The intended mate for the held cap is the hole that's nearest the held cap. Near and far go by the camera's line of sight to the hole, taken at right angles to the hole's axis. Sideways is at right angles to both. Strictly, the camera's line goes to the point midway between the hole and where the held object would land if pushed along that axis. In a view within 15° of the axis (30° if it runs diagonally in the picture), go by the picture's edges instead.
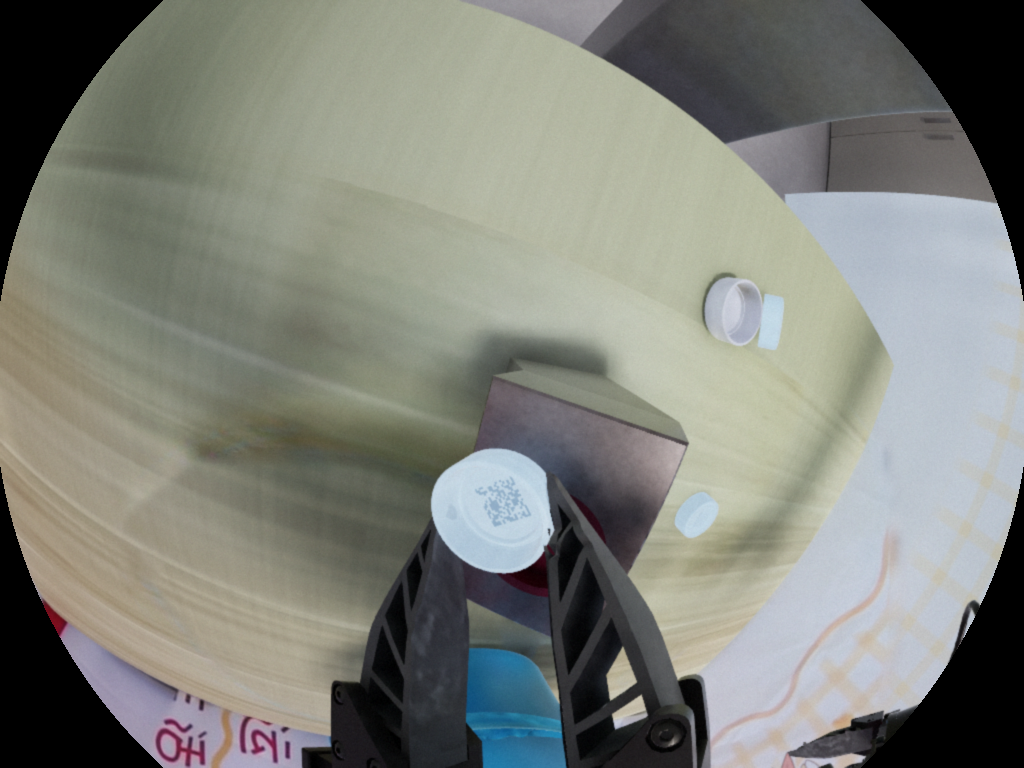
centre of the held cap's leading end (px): (504, 501)
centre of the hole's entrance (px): (539, 545)
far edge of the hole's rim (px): (512, 576)
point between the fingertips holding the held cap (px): (497, 490)
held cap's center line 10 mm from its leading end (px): (489, 516)
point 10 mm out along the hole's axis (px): (529, 561)
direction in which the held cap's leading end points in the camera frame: [0.35, -0.11, 0.93]
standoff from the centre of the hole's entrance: 13.6 mm
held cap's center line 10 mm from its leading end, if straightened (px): (489, 516)
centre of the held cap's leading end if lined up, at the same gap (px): (525, 567)
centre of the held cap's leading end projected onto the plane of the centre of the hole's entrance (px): (520, 484)
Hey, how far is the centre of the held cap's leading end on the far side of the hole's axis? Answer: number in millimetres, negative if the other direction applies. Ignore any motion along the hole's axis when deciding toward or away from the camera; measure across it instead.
-14.7
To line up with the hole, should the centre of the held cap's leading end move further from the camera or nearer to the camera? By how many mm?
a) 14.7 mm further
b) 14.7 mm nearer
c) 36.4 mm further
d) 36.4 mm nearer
a
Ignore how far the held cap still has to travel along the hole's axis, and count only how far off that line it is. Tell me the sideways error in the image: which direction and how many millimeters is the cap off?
Left, 16.7 mm
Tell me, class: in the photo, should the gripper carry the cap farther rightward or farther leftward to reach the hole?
It should carry it farther rightward.
